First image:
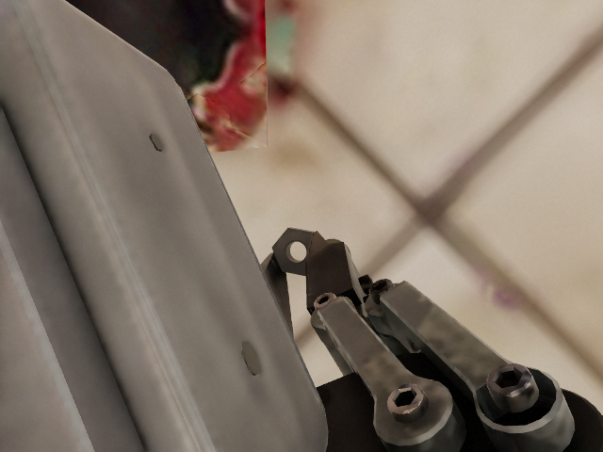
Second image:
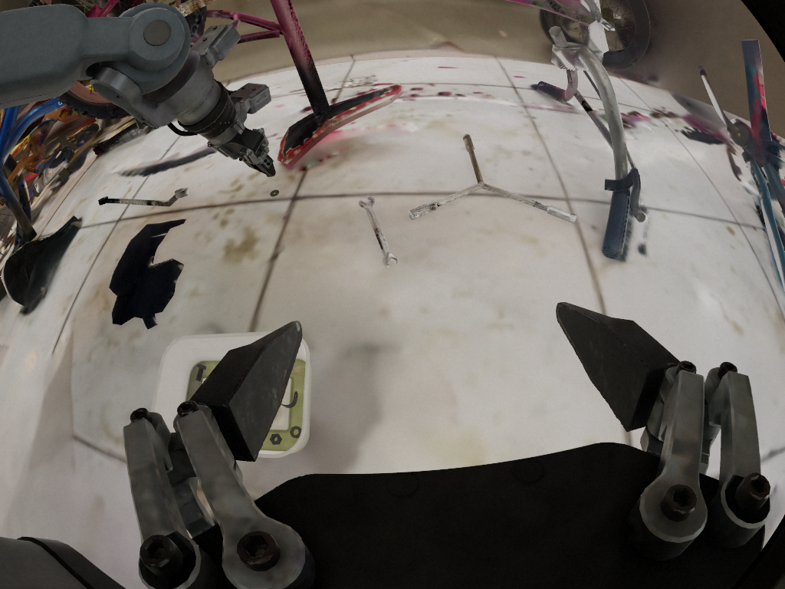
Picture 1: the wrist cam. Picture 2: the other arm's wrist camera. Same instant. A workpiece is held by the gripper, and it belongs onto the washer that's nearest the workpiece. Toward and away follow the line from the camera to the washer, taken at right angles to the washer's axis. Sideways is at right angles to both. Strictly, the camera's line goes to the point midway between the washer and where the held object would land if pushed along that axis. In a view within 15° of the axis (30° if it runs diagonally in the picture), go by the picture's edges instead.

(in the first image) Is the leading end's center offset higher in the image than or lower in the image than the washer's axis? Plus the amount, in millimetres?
6.9 mm higher
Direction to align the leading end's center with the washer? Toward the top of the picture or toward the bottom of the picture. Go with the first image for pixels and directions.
Down
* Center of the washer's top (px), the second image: (274, 192)
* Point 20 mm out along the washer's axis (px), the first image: (319, 264)
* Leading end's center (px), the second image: (270, 174)
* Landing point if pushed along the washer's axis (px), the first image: (323, 241)
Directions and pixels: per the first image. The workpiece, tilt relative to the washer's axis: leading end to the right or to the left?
Left
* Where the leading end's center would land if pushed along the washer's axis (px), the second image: (277, 189)
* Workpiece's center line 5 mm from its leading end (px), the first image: (297, 251)
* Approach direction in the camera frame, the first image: [0.28, -0.06, 0.96]
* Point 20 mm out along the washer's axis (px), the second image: (270, 183)
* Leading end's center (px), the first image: (300, 250)
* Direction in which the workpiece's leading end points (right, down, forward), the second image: [-0.02, 0.49, 0.87]
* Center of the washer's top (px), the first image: (331, 258)
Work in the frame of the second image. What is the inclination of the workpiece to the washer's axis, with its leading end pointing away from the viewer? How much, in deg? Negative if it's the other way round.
5.7
